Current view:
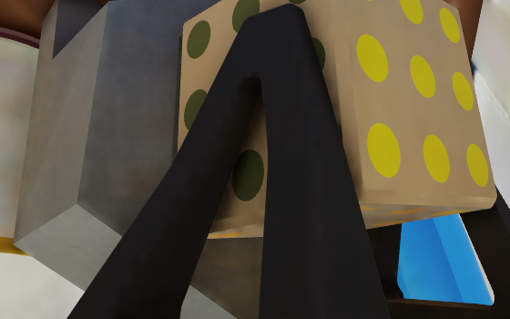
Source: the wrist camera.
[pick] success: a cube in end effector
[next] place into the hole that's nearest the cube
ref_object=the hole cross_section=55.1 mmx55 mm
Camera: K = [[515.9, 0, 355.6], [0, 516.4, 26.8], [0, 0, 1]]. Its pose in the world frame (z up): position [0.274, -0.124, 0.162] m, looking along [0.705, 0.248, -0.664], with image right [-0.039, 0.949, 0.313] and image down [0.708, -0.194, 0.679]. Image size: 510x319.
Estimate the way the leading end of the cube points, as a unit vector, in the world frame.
[0.66, -0.65, -0.37]
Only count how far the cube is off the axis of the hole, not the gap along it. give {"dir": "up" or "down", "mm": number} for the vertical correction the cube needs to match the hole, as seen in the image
{"dir": "up", "mm": 3.1}
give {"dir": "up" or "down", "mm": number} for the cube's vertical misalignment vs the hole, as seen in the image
{"dir": "down", "mm": 3.1}
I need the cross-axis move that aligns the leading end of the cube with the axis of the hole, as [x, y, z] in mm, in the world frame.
[5.5, 11.2, -11.5]
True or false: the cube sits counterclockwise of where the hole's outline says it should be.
True.
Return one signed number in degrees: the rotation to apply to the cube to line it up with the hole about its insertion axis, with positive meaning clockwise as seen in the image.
4
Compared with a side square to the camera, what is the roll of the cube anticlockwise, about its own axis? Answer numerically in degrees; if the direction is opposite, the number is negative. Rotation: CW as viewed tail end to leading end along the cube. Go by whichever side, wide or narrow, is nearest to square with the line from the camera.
-22
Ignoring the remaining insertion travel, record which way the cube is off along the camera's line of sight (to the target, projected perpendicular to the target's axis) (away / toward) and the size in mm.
Toward, 16.7 mm
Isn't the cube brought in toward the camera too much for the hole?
Yes
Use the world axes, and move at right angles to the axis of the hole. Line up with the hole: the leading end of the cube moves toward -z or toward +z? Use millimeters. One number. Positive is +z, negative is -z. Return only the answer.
-11.5
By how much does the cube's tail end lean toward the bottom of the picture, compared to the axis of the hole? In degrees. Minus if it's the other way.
7
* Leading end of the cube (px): [260, 133]
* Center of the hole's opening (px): [252, 126]
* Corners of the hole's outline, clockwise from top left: [179, 28], [309, 73], [323, 220], [168, 205]
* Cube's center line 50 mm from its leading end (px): [409, 81]
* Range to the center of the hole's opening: 17.3 cm
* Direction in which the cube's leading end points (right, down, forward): [-0.76, 0.35, 0.55]
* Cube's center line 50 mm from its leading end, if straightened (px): [398, 57]
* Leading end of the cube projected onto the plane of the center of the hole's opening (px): [220, 156]
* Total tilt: 7°
